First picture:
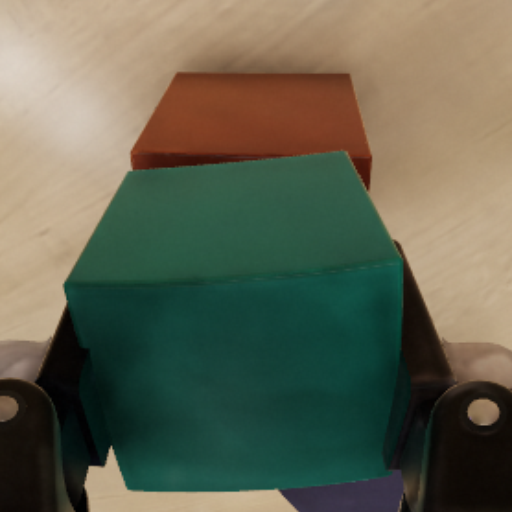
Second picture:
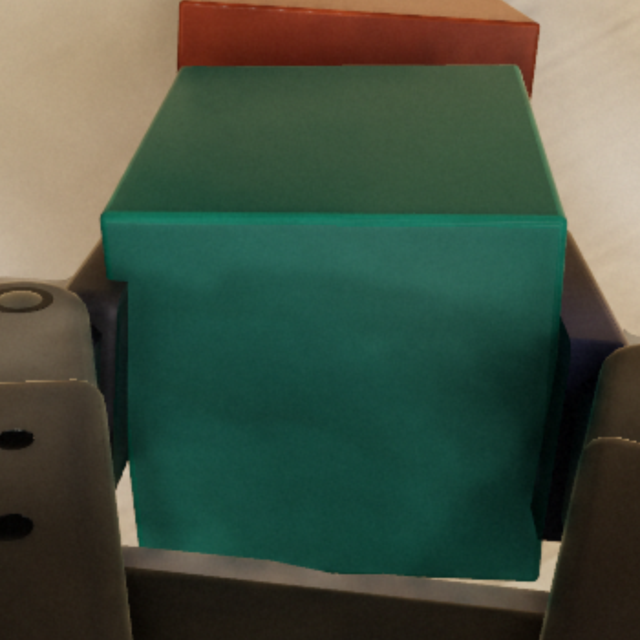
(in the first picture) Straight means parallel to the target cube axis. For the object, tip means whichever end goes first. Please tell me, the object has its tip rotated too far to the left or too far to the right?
Too far to the left.
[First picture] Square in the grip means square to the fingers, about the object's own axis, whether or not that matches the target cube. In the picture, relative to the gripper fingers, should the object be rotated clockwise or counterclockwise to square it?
It should be rotated clockwise.
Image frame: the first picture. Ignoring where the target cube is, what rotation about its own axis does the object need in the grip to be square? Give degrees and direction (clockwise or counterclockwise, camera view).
5° clockwise
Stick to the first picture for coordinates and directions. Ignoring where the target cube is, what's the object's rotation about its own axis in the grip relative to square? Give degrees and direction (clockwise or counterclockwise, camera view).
5° counterclockwise
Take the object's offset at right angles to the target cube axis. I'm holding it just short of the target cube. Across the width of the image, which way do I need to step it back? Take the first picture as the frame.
To the right.
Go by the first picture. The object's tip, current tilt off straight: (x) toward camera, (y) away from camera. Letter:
y
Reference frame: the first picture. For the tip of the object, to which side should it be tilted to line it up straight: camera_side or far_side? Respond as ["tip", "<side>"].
["tip", "camera_side"]
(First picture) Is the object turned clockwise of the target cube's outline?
No.
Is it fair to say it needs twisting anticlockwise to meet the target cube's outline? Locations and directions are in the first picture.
No
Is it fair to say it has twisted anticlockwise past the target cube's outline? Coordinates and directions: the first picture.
Yes
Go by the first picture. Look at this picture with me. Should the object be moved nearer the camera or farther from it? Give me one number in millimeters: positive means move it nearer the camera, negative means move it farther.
-2.6 mm
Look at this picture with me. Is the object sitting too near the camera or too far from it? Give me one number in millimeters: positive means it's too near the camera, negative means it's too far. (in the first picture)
+2.6 mm
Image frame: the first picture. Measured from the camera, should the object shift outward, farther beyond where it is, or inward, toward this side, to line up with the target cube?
Outward
